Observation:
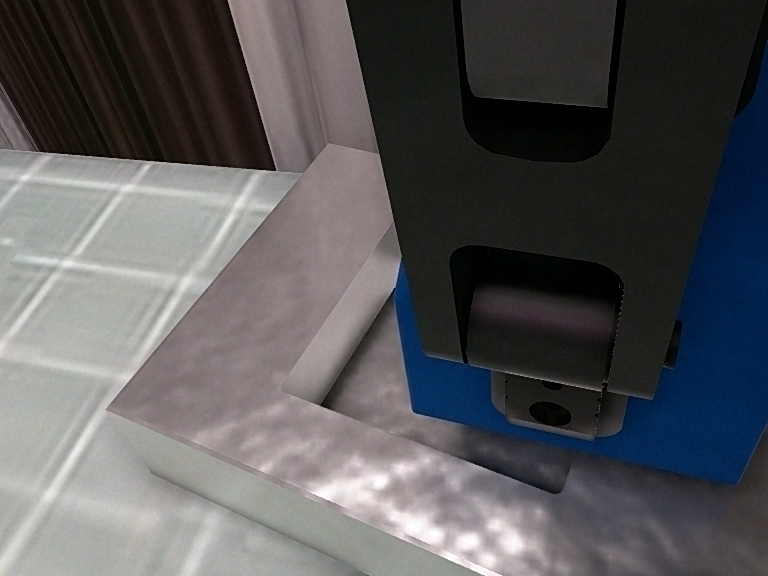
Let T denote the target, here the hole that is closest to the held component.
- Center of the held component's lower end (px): (588, 324)
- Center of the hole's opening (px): (467, 326)
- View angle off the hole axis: 39.2°
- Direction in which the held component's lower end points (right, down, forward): [0.12, 0.67, 0.73]
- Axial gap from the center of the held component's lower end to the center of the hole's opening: 5.5 mm
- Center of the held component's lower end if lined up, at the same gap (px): (466, 311)
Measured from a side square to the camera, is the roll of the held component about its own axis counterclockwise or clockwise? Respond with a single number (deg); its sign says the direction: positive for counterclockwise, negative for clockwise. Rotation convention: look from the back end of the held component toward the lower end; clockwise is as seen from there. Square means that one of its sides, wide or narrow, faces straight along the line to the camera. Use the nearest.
-2.7
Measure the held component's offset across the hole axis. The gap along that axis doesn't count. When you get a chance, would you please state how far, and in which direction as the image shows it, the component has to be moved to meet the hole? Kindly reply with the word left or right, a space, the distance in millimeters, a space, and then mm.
left 27.2 mm
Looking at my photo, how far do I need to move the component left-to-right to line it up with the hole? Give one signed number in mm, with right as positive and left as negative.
-27.2 mm
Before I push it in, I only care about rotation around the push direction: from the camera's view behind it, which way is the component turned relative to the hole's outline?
Counterclockwise
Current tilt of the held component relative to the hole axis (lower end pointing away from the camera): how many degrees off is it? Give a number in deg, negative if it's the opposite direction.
-0.2
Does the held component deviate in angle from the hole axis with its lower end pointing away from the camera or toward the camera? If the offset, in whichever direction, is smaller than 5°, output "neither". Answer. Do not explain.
neither
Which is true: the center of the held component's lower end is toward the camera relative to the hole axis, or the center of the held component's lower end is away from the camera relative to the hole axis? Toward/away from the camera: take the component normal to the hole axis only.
Toward
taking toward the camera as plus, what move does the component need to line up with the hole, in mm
-2.4 mm
